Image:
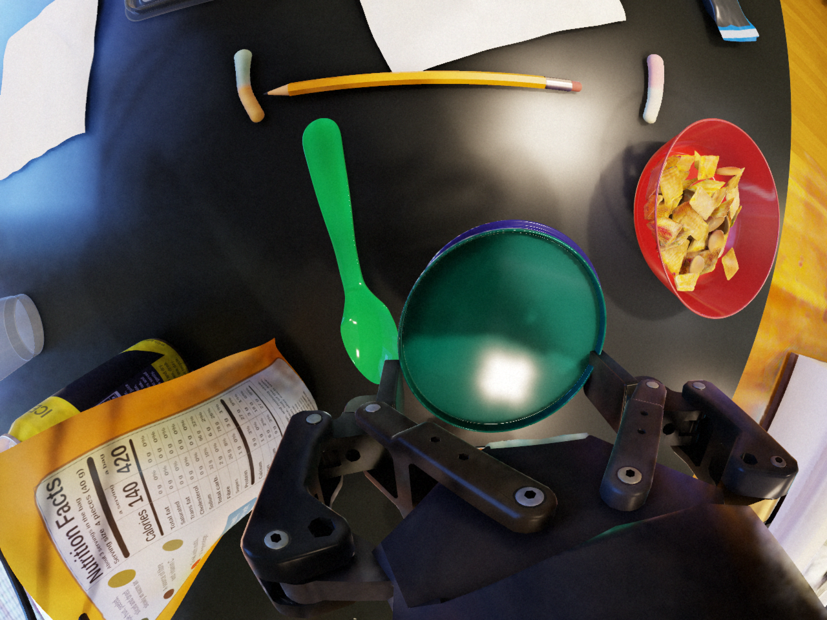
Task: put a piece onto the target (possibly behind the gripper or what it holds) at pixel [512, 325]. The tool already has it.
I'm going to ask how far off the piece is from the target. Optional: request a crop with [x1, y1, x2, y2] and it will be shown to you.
[290, 140, 680, 530]
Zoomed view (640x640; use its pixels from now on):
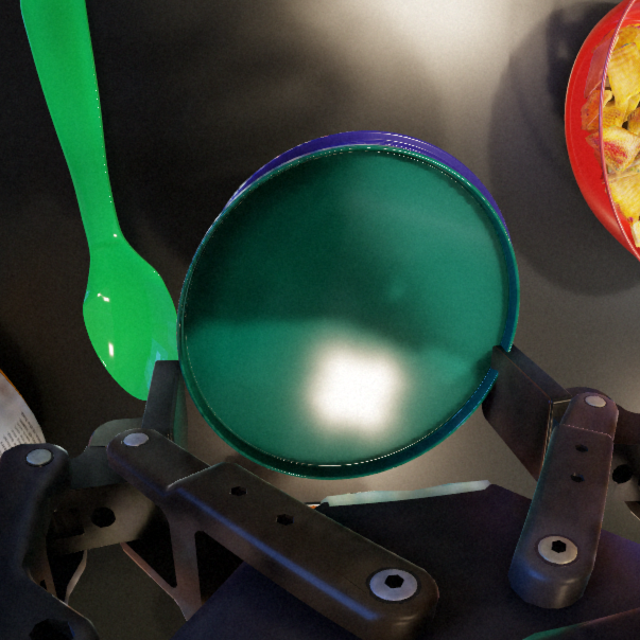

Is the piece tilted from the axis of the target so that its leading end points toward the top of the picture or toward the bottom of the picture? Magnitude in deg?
1 degree up

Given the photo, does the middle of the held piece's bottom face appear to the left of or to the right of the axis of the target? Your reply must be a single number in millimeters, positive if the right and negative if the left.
-4

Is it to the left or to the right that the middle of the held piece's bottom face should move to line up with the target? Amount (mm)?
4 mm right

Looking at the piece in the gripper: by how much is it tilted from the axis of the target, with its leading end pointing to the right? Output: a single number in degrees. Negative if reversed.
+1

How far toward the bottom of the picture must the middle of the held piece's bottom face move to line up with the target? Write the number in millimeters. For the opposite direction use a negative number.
-3
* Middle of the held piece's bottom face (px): (353, 319)
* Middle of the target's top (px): (365, 304)
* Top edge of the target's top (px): (374, 131)
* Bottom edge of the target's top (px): (350, 451)
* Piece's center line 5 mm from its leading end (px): (357, 326)
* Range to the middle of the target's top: 16.1 cm
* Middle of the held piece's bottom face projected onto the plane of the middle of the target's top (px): (350, 314)
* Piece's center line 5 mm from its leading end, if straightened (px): (358, 325)
